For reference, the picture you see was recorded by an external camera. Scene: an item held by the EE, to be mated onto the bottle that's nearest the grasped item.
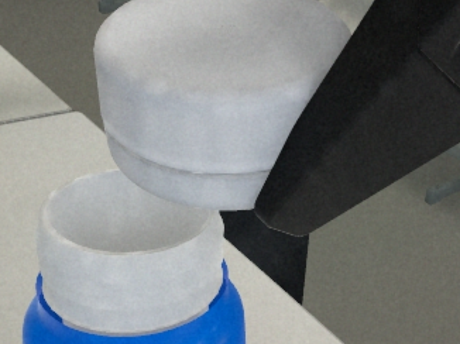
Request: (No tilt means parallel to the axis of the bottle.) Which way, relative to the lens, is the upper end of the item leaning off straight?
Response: Toward the lens
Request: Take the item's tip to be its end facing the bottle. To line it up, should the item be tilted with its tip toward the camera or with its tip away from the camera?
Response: Tilt it 9° with its tip toward the camera.
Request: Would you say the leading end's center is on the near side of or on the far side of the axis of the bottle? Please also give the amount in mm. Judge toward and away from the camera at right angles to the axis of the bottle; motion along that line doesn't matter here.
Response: near side, 9 mm
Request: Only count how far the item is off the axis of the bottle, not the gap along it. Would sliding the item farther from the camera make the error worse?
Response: No
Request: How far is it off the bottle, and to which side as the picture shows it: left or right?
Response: 18 mm to the right
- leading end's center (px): (234, 136)
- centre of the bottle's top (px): (132, 208)
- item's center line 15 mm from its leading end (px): (229, 59)
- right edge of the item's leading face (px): (349, 130)
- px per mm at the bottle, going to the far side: 2.8
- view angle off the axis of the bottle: 58 degrees
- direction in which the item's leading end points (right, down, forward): [-0.08, 0.75, 0.66]
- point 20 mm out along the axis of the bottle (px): (126, 112)
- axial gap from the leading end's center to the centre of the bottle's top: 20 mm
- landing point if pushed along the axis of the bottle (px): (231, 232)
